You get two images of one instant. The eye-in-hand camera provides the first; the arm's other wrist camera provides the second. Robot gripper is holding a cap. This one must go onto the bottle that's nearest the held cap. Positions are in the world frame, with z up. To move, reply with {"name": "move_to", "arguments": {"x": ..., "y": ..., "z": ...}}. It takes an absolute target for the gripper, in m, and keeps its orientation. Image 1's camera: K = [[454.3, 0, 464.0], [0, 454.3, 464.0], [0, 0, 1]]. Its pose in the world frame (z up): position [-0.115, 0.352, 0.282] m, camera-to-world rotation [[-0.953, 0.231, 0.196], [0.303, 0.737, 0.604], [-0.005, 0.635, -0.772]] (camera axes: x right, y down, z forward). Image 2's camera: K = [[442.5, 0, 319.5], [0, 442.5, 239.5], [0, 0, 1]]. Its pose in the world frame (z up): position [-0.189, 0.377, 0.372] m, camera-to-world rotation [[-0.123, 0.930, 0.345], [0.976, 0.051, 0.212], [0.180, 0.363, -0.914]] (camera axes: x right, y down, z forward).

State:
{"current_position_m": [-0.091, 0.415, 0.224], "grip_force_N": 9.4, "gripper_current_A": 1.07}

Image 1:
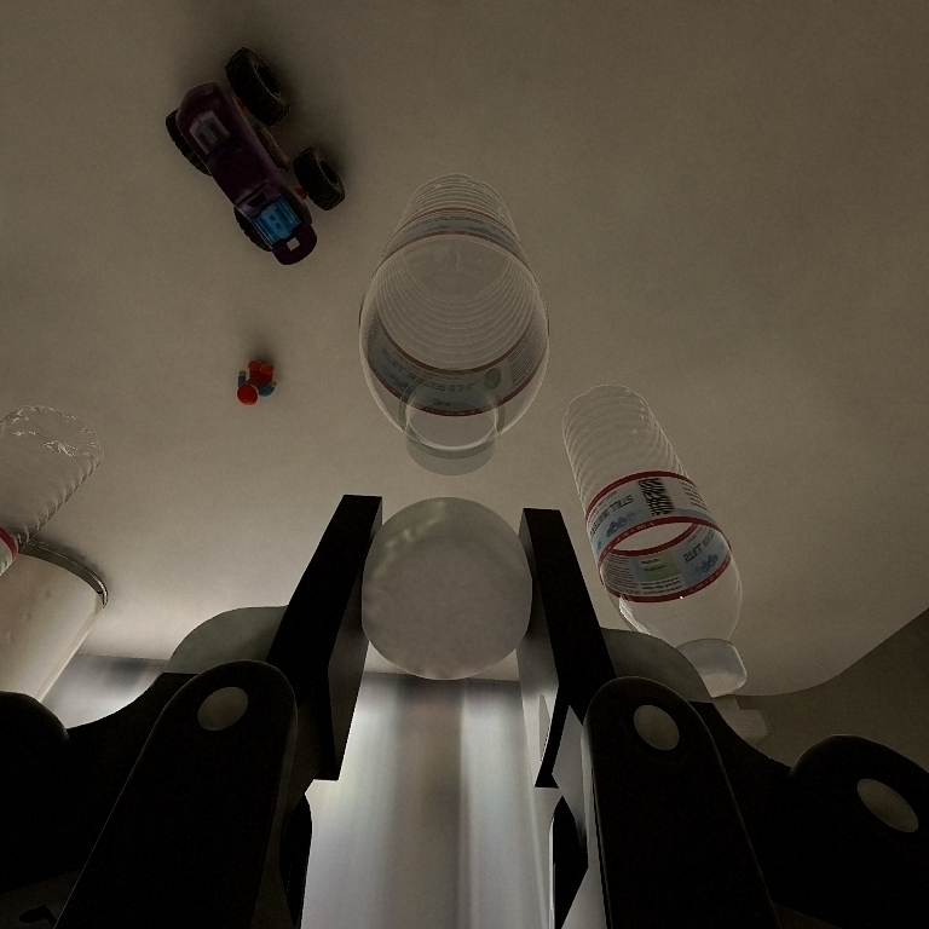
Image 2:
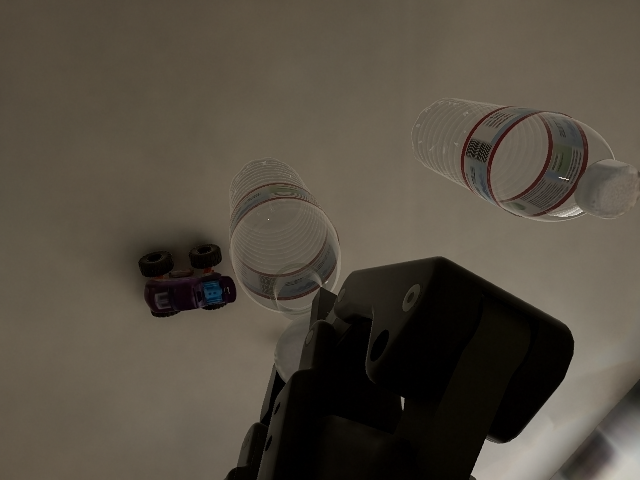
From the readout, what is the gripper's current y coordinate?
0.415 m

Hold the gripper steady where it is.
{"name": "move_to", "arguments": {"x": -0.091, "y": 0.415, "z": 0.224}}
